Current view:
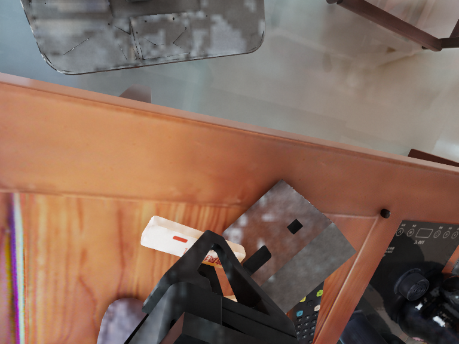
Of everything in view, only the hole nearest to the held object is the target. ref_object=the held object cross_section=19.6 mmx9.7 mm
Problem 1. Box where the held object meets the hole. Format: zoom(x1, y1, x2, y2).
zoom(150, 160, 330, 340)
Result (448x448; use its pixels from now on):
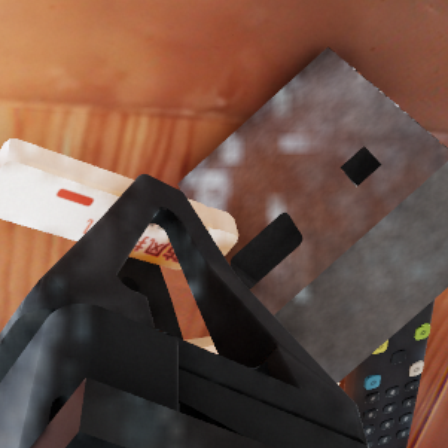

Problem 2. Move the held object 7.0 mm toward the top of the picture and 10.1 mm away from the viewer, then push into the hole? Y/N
No. That move goes the wrong way. Tilt the held object's rear end 17° toward the top of the picture and 8° toward the viewer, pivoting on its leading end. Turn it 9° anticlockwise, as seen from its rear end. Shift the held object 7.0 mm toward the top of the picture and 10.1 mm toward the viewer. Then slide it straight in.

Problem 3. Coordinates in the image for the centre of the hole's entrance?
(265, 251)

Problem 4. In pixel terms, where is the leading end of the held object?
(221, 247)

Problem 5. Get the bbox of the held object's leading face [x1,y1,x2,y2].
[203, 217, 241, 275]

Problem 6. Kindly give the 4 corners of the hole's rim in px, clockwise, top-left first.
(228, 260), (285, 209), (305, 240), (243, 295)

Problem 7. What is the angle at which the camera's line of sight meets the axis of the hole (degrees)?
45°

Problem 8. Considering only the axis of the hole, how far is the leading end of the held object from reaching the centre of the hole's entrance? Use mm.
5.6 mm

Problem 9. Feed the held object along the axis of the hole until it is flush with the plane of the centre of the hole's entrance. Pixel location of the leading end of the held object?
(232, 255)

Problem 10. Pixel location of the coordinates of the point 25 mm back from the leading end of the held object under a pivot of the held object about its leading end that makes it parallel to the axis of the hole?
(168, 205)

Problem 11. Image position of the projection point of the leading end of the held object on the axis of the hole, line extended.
(254, 242)

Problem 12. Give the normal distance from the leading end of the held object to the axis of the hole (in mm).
12.3 mm
